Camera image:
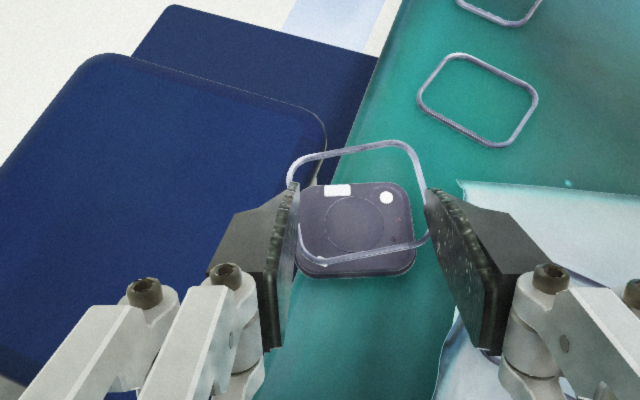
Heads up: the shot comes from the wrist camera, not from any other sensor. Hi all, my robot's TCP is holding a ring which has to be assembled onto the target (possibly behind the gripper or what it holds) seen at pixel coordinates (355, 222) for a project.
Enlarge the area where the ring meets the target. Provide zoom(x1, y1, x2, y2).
zoom(250, 100, 480, 330)
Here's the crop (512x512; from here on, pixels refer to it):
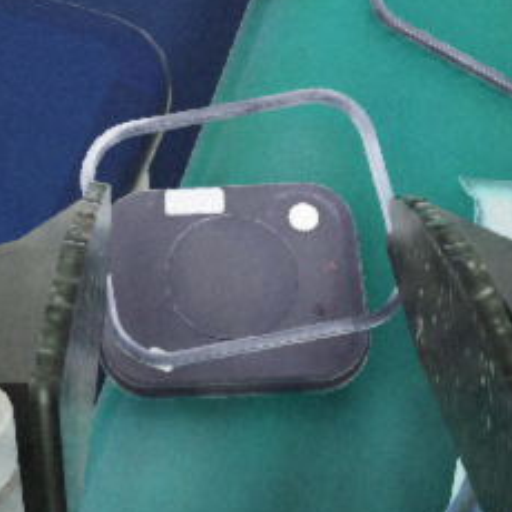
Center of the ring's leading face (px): (242, 224)
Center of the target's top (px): (235, 273)
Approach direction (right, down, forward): [0.04, 0.41, 0.91]
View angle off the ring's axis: 18 degrees
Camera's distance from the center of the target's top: 14.2 cm
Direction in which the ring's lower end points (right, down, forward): [0.03, 0.30, 0.95]
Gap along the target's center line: 12.1 mm
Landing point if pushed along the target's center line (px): (238, 255)
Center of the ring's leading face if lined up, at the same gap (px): (239, 243)

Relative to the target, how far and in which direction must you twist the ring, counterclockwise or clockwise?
Twist it 11° clockwise.

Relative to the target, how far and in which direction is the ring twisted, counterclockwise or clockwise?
It's twisted 11° counterclockwise.

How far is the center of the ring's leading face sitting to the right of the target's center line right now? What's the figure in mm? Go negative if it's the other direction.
0.2

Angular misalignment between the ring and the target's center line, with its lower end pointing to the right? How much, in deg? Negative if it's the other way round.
-1

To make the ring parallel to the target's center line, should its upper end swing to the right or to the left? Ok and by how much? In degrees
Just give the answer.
Left, 1 degree

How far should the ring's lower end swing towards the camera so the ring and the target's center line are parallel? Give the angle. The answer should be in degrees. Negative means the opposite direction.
6

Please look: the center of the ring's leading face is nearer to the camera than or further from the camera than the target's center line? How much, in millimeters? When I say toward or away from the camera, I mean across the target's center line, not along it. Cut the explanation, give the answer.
Further, 3.1 mm

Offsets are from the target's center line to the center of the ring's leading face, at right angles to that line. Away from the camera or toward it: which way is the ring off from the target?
away
